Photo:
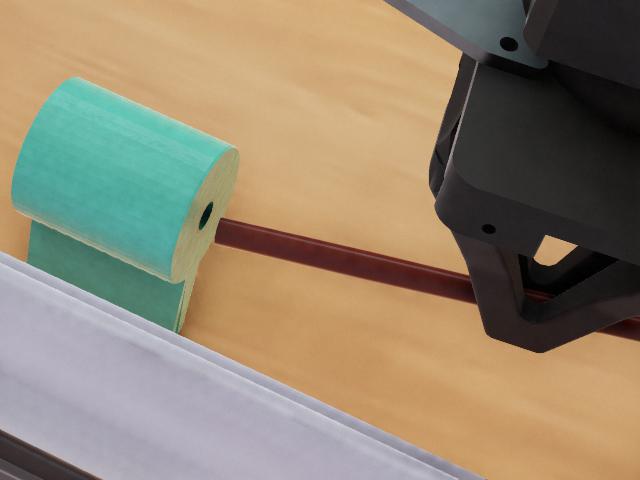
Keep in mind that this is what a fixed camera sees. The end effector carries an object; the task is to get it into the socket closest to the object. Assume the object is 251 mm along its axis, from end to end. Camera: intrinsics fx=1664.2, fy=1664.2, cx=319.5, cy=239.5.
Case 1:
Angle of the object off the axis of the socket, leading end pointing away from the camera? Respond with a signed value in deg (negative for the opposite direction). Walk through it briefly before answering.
If it were straight, the object would be seen about 77° from end-on
It's seen about 79° from end-on
Its rear end leans 79 - 77 = 2° away from the camera, so its leading end points towards the camera
=> -2
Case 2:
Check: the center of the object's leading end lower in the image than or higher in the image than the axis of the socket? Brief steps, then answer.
Leading end at (218, 230), socket at (205, 215)
Gap along the axis ≈ 4.8 mm
Pushed straight in, it lands at (199, 222)
Its miss has a component of 8.5 px down in the image
Scale that way ≈ 4.28 px/mm
Offset = 8.5 / 4.28 = 2.0 mm
=> lower
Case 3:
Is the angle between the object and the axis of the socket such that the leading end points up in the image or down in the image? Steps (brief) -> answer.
Leading end at (218, 230)
50 mm back along its center line: (428, 279)
If it were straight, that would be at (414, 319)
The difference has a component of 41.8 px up in the image
At about 4.39 px/mm, that's 41.8 / 4.39 = 9.5 mm
Its rear end leans asin(9.5 / 50) = 11° that way, so its leading end points down in the image
=> down
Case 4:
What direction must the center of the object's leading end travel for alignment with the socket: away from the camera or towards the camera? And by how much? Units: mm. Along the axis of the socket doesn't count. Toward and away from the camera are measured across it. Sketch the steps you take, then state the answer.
Leading end at (218, 230), socket at (205, 215)
Gap along the axis ≈ 4.8 mm
Pushed straight in, it lands at (199, 222)
Its miss has a component of 2.8 px towards the camera
Scale that way ≈ 1.0 px/mm
Offset = 2.8 / 1.0 = 2.8 mm
=> away, 2.8 mm
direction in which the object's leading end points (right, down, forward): [-0.97, -0.22, 0.12]
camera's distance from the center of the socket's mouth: 39.1 cm
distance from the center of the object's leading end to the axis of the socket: 3.4 mm
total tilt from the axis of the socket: 11 degrees
